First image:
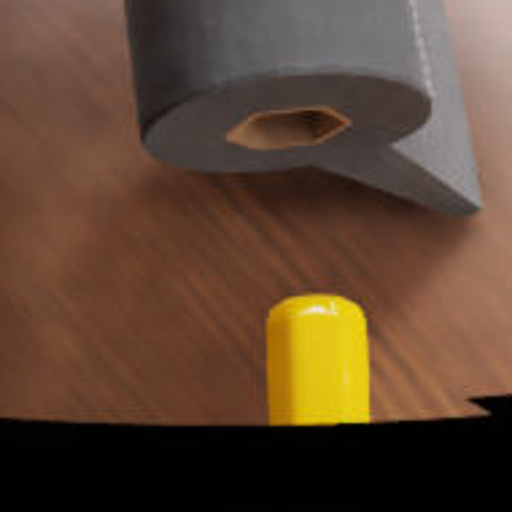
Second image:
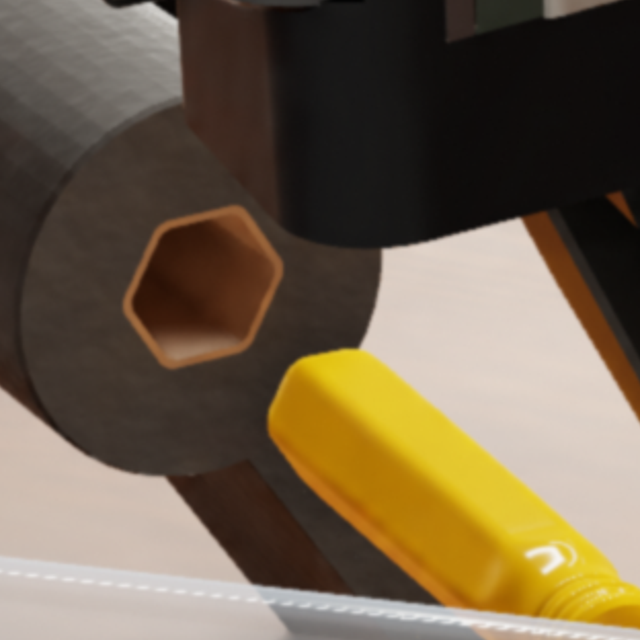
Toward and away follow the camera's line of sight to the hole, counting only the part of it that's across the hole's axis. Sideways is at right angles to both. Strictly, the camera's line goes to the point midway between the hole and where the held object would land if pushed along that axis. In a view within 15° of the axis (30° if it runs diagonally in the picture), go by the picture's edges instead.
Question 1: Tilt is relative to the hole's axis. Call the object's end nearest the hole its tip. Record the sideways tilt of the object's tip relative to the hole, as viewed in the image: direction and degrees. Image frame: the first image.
Right, 6°
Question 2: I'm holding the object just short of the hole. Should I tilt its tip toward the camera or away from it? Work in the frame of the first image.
Toward the camera.
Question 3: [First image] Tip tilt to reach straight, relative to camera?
3° toward the camera.
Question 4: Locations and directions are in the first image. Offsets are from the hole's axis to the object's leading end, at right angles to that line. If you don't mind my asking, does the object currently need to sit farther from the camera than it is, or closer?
closer
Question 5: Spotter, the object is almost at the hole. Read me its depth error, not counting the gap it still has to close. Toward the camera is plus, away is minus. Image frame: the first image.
-2.6 mm
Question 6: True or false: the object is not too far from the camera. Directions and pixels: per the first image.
False
